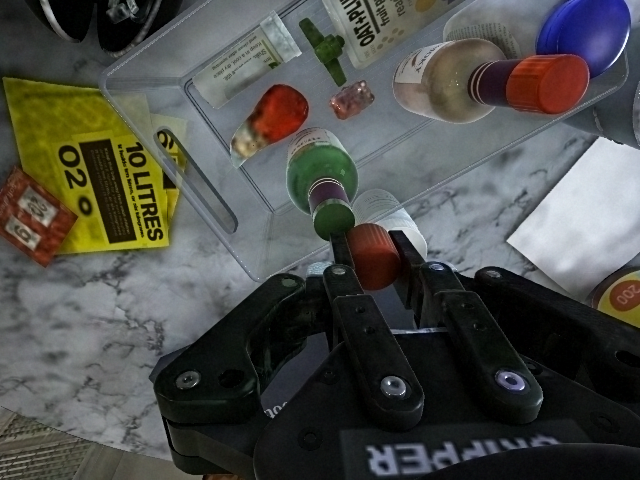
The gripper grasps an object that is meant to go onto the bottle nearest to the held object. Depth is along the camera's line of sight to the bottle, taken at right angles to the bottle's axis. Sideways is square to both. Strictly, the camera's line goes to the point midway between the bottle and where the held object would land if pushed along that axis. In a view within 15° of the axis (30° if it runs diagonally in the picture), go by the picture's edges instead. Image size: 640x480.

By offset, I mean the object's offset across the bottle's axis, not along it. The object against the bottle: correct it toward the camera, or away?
toward the camera
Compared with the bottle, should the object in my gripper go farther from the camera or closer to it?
It should go closer to the camera.
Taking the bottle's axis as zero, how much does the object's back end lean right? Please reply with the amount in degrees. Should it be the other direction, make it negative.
-1.8
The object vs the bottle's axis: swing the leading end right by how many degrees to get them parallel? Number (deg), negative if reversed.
-1.8
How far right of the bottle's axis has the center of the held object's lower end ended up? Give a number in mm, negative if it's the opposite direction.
+10.8
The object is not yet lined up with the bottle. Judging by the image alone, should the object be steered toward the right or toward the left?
Toward the left
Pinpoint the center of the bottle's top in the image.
[334, 223]
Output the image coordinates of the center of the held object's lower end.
[366, 245]
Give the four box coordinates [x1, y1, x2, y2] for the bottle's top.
[313, 203, 355, 242]
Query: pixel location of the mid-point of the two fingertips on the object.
[364, 250]
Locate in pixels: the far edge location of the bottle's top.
[341, 240]
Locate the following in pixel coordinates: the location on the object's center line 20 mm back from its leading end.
[374, 267]
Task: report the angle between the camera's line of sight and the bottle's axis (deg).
23.2°
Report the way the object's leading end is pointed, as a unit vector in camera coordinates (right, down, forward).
[-0.06, -0.47, 0.88]
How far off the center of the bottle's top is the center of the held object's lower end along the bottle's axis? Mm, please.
8.5 mm
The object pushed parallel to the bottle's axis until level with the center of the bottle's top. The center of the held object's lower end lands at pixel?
[362, 237]
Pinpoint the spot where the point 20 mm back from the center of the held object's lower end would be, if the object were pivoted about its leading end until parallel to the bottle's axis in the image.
[374, 265]
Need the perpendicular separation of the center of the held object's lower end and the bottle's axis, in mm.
16.8 mm
